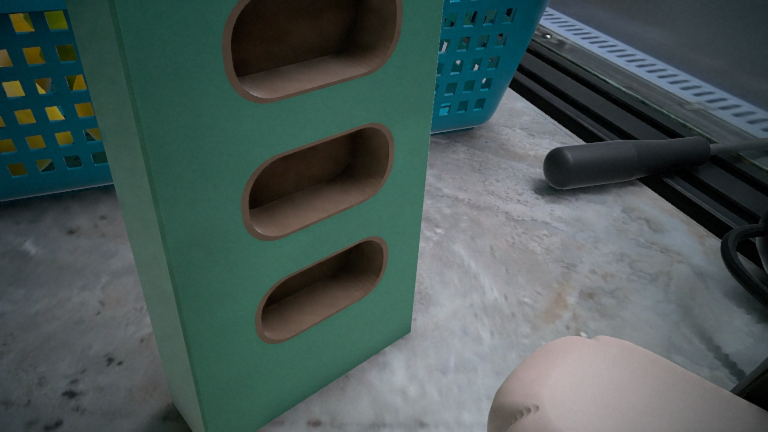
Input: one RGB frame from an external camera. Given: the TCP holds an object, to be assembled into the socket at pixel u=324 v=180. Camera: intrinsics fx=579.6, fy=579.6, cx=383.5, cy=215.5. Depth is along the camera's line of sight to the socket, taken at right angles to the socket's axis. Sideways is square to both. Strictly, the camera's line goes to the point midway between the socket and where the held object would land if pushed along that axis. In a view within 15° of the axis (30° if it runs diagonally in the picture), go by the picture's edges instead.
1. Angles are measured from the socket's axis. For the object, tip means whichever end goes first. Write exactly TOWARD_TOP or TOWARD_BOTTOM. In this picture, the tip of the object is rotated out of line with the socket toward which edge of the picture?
TOWARD_BOTTOM

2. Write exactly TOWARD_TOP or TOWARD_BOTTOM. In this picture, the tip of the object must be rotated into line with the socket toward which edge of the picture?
TOWARD_TOP

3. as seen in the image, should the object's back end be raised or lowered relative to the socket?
it should be lowered.

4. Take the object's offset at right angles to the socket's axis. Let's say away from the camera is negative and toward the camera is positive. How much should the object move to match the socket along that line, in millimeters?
+12.7 mm

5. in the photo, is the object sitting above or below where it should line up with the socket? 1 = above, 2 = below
2

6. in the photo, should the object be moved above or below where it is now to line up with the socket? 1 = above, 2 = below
1

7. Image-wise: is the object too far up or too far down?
Too far down
